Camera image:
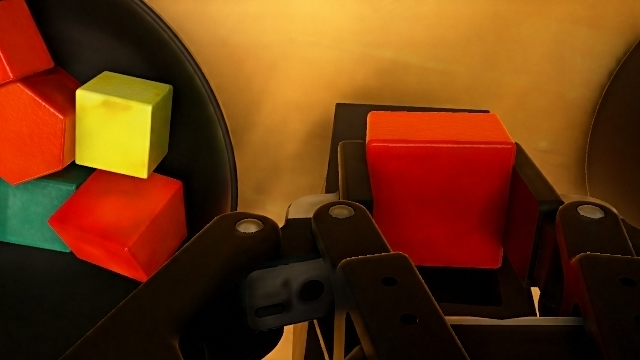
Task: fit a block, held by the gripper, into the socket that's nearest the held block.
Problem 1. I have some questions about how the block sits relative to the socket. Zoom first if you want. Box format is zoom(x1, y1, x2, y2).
zoom(280, 30, 600, 350)
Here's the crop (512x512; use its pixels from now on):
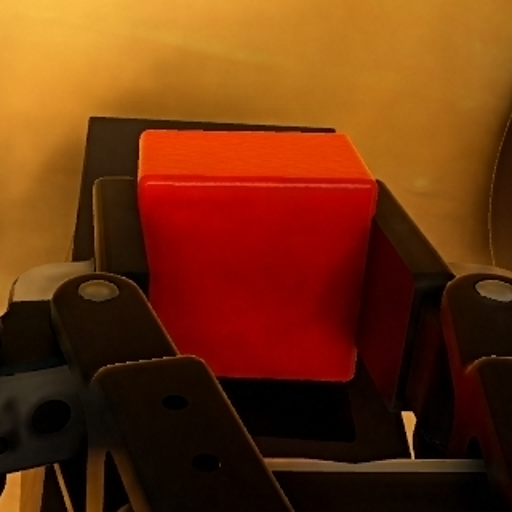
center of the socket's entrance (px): (229, 367)
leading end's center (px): (236, 342)
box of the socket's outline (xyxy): [111, 302, 357, 443]
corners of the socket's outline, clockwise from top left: (119, 302), (334, 315), (357, 443), (111, 425)
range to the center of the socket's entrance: 17.9 cm
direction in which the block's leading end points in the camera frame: [0.01, 0.92, 0.40]
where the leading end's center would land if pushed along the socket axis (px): (232, 368)

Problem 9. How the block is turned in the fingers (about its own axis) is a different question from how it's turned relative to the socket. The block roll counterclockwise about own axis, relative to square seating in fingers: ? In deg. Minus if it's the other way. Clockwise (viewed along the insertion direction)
-4.2

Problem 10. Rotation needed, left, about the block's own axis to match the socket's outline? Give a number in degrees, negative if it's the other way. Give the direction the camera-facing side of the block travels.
0.1

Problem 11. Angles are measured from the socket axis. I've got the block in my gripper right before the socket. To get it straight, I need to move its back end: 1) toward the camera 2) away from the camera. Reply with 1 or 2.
1

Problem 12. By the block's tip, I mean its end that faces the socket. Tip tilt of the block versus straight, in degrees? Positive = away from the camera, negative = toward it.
-15.9°

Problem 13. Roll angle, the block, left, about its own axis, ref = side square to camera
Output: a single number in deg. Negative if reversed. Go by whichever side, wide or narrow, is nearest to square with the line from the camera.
-6.4

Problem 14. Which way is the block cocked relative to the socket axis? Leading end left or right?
right
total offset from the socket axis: 0.6 mm
